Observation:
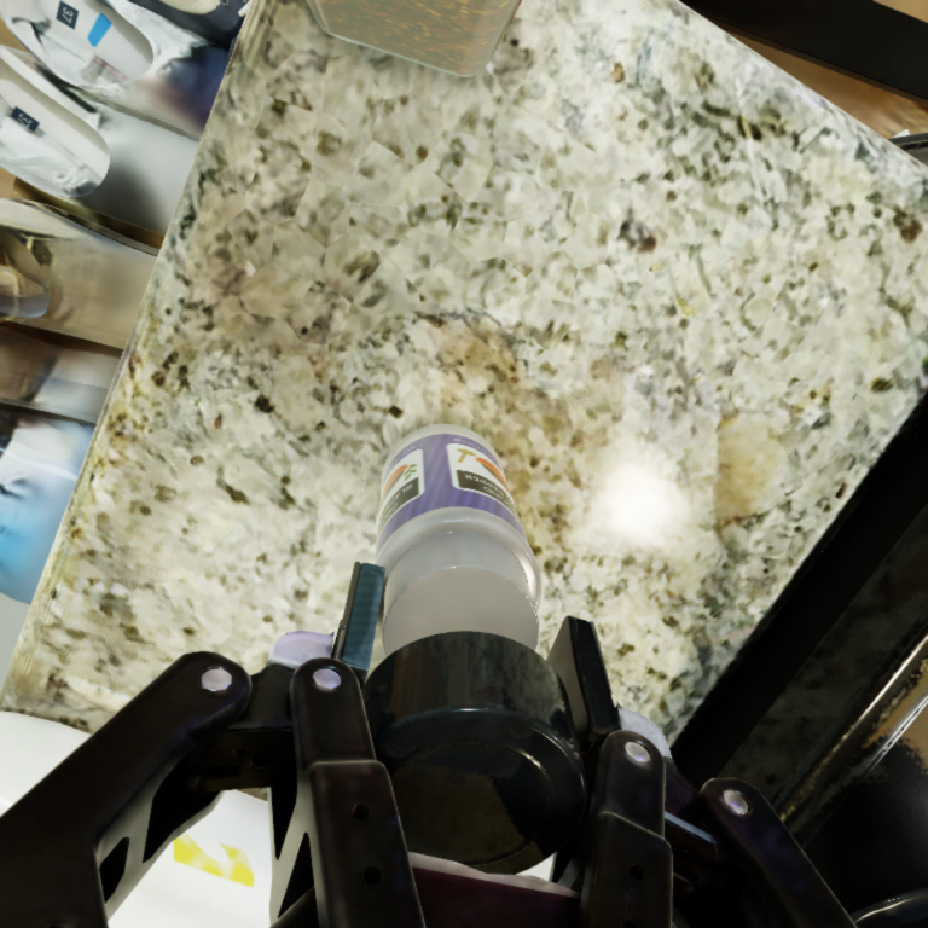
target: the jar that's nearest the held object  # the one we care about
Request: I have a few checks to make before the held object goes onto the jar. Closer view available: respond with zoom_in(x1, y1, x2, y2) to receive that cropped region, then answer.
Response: zoom_in(210, 520, 560, 870)
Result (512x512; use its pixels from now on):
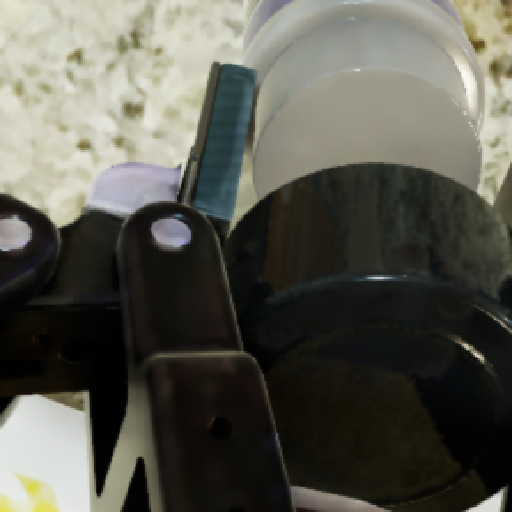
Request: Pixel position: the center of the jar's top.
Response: (368, 170)
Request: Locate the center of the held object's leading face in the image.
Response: (371, 290)
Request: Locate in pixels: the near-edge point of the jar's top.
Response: (357, 68)
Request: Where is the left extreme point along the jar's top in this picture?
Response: (252, 184)
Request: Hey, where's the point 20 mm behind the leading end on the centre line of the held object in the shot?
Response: (375, 406)
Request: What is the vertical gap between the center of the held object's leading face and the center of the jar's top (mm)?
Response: 27 mm
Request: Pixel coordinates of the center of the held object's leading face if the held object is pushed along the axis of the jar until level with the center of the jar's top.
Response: (359, 180)
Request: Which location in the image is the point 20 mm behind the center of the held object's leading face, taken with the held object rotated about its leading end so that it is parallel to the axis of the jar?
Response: (382, 399)
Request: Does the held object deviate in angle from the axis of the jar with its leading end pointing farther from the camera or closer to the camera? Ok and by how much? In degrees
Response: Closer, 3°
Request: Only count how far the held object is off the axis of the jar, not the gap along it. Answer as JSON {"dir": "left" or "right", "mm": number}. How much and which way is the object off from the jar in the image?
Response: {"dir": "left", "mm": 2}
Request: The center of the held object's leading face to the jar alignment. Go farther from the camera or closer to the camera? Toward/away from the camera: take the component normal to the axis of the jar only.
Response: Closer
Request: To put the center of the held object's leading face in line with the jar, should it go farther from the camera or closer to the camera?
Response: Closer
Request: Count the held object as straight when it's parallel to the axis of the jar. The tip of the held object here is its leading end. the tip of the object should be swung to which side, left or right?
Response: left
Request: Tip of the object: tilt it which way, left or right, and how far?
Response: 3° to the left
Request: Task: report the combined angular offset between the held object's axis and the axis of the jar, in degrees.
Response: 4°
